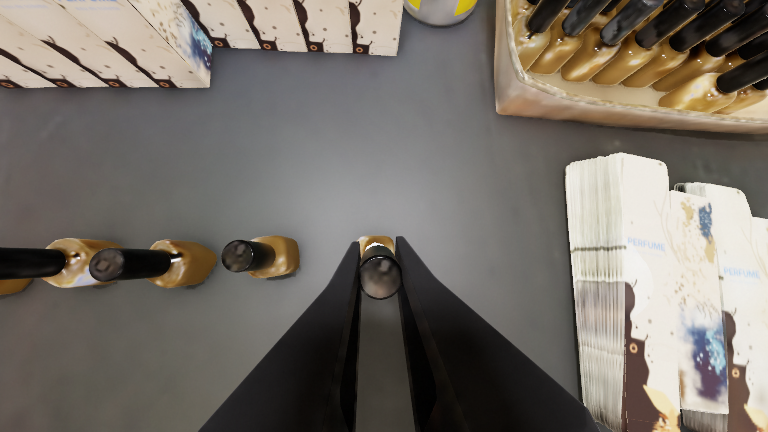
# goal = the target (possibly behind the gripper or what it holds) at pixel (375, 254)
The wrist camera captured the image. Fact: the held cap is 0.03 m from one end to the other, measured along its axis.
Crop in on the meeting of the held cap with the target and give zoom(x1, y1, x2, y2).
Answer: zoom(330, 210, 430, 310)
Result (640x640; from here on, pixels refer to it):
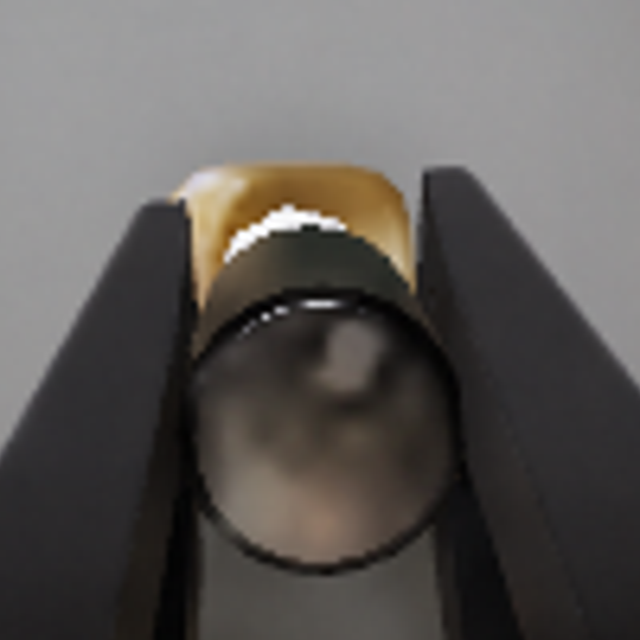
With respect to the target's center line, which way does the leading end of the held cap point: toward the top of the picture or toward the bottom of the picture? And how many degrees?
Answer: 9.7° up
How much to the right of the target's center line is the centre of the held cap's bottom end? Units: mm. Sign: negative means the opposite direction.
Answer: 0.9
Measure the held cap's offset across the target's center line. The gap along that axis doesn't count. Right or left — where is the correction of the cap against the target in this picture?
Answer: Left
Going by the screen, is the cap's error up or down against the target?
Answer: The error is down on the screen.
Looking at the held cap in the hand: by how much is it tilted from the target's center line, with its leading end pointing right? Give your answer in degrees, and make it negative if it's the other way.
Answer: 0.1
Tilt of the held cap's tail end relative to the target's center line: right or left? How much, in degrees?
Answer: 0.1° left
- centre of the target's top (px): [294, 283]
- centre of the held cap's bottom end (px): [309, 332]
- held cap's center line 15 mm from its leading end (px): [315, 376]
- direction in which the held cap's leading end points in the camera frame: [-0.05, -0.01, 1.00]
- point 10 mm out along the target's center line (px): [296, 281]
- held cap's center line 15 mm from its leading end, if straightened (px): [315, 335]
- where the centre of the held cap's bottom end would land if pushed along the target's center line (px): [305, 329]
